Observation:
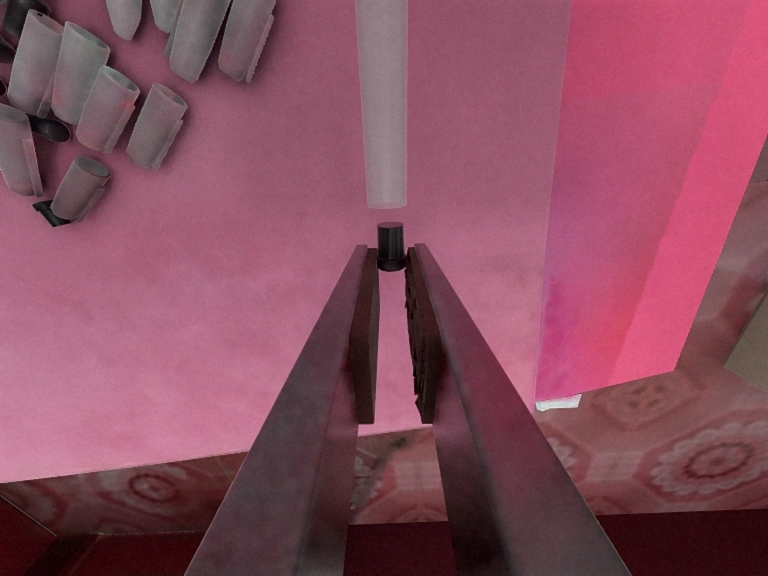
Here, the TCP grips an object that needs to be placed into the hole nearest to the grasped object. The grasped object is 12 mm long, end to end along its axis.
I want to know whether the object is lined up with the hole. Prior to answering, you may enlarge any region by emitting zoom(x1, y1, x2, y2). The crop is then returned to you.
zoom(340, 180, 440, 280)
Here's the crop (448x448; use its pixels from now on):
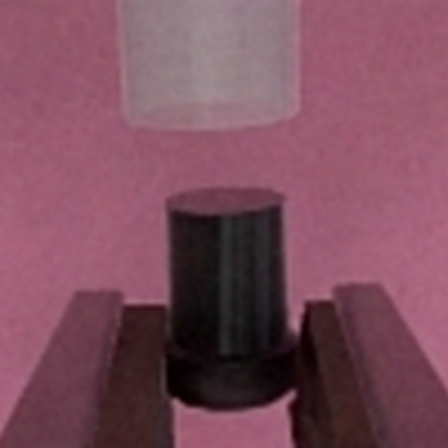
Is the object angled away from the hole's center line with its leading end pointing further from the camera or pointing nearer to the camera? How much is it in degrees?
Further, 1°
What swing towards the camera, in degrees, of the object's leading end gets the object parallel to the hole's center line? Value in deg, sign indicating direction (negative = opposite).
+1
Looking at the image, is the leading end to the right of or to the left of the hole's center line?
Right
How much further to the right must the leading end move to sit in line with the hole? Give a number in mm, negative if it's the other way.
-0.7
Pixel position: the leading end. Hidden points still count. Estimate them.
[224, 199]
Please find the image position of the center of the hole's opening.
[210, 113]
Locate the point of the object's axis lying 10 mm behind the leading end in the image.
[230, 362]
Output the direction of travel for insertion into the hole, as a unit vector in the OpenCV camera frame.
[-0.04, -0.89, -0.46]
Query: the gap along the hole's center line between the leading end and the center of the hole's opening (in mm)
5.0 mm
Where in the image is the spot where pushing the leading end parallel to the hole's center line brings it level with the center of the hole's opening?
[222, 108]
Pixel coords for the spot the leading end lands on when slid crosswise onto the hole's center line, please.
[213, 206]
